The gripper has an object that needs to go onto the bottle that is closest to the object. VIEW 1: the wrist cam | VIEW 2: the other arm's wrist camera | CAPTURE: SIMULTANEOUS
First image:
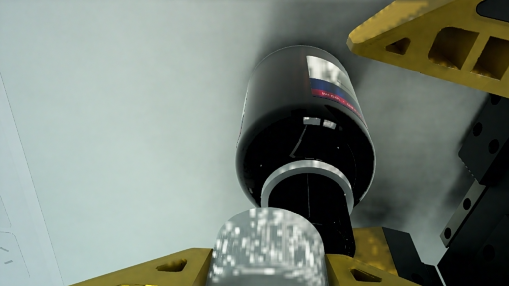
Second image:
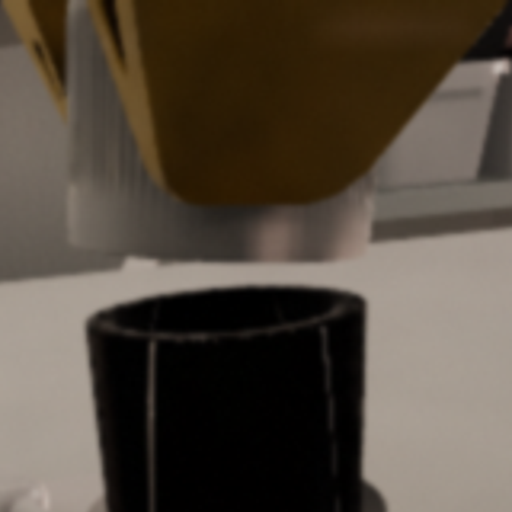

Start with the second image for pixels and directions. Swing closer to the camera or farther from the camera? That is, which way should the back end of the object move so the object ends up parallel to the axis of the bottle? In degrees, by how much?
closer, 1.7 degrees
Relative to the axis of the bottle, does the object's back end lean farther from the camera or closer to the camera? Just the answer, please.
farther
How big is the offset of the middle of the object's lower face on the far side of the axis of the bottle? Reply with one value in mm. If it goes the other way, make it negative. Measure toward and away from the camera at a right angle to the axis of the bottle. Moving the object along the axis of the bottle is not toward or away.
+11.3
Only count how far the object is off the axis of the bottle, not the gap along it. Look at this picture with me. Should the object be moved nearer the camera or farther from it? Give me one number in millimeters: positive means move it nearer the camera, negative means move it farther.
+11.3 mm
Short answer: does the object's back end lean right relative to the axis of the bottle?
yes
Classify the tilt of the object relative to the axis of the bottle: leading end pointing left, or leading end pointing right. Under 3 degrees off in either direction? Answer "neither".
left
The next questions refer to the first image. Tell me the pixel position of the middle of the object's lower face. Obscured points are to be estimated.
[268, 251]
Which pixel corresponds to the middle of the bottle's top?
[310, 249]
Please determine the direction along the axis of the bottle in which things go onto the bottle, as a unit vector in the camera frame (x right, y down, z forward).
[0.06, -0.54, 0.84]
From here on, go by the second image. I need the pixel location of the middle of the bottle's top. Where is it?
[223, 310]
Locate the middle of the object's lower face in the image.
[217, 247]
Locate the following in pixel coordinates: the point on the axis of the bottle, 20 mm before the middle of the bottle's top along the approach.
[210, 27]
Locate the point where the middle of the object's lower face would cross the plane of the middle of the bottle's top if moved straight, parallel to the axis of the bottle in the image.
[219, 288]
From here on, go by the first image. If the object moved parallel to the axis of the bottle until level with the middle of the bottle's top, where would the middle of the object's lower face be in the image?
[268, 240]
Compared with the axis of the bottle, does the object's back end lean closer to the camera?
yes
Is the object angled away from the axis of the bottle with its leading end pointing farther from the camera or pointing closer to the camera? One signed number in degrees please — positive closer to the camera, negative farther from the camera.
-6.2
